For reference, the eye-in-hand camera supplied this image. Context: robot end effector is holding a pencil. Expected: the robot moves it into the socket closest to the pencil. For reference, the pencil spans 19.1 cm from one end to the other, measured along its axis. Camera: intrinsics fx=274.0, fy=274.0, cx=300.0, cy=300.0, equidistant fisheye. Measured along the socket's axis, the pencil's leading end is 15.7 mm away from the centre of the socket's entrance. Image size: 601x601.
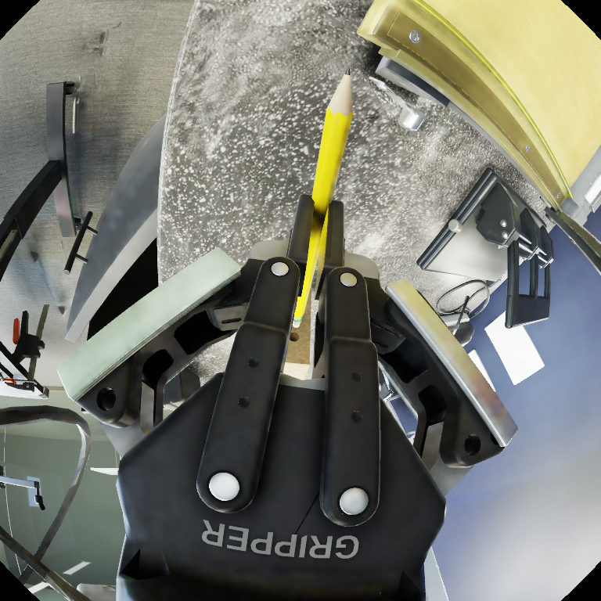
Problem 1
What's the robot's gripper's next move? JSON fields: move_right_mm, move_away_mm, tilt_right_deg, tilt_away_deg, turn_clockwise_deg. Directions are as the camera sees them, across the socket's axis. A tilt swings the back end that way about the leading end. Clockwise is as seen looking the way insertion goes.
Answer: {"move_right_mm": 0.3, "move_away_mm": -3.1, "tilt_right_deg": 0, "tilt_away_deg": 11, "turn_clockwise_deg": 0}
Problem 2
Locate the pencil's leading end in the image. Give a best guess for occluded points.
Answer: (296, 324)
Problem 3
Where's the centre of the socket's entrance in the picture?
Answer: (293, 336)
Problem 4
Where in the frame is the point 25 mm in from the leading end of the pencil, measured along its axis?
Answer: (298, 312)
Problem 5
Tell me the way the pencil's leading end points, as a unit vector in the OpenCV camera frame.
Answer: [-0.09, 0.43, 0.90]
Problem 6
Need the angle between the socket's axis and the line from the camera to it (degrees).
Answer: 30
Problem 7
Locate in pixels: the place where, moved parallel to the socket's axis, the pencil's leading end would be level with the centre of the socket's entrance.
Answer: (294, 333)
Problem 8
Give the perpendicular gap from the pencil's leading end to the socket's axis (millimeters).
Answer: 3.1
